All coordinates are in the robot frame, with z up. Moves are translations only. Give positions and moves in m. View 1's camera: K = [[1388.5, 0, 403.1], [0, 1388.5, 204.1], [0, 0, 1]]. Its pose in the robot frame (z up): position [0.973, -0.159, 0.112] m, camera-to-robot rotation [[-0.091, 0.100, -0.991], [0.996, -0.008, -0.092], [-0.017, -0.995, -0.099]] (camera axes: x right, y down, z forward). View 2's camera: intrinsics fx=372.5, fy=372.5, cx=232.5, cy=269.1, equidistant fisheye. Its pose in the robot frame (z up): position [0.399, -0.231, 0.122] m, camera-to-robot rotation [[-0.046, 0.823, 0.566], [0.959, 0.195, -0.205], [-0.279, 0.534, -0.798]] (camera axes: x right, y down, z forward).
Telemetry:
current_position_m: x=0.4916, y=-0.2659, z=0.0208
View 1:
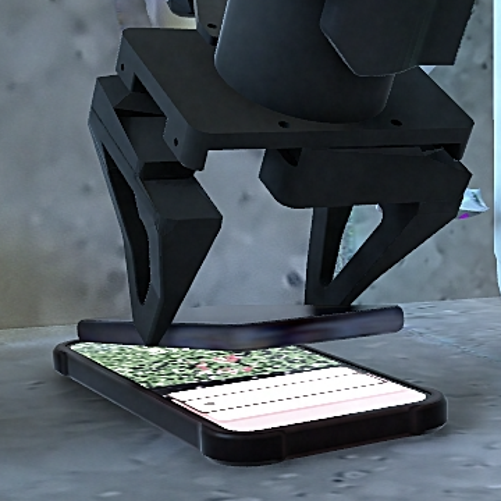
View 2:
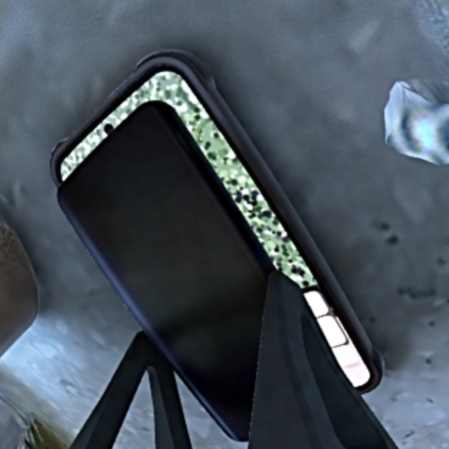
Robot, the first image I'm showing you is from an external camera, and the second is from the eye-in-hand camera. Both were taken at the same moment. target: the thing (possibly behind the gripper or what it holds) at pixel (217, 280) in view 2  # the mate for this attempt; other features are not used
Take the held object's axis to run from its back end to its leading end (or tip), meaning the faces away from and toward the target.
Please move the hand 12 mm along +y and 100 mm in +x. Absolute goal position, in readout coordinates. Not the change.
x=0.5916, y=-0.2539, z=0.0208
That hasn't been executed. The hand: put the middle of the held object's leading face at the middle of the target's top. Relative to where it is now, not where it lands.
x=-0.0005, y=0.0003, z=-0.0113
